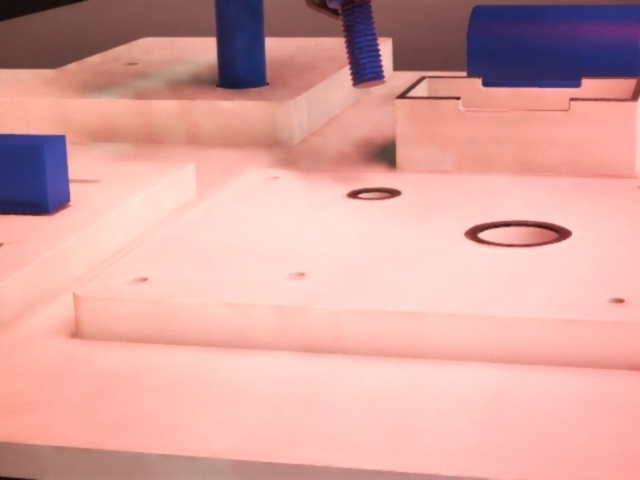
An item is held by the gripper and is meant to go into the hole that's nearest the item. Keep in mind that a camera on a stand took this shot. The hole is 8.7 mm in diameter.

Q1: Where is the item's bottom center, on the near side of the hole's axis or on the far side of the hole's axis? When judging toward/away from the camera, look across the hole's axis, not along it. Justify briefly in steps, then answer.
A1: Bottom at (369, 84), hole at (374, 193)
Gap along the axis ≈ 25.4 mm
Pushed straight in, it lands at (371, 191)
Its miss has a component of 2.3 px to the far side
Scale that way ≈ 0.96 px/mm
Offset = 2.3 / 0.96 = 2.4 mm
=> far side
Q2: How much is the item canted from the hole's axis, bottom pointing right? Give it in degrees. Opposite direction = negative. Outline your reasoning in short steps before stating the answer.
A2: Bottom at (369, 84)
10 mm back along its center line: (361, 42)
If it were straight, that would be at (368, 41)
The difference has a component of 6.6 px left
At about 4.32 px/mm, that's 6.6 / 4.32 = 1.5 mm
Its top leans asin(1.5 / 10) = 9° that way, so its bottom points right
=> 9
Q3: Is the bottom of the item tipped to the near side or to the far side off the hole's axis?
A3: near side
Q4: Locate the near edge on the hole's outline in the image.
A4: (374, 198)
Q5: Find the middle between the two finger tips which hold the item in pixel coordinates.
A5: (341, 4)
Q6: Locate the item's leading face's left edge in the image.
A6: (352, 87)
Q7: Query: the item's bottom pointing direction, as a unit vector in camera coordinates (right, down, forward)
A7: [0.17, 0.98, -0.08]
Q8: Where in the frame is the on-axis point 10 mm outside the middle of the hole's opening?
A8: (373, 151)
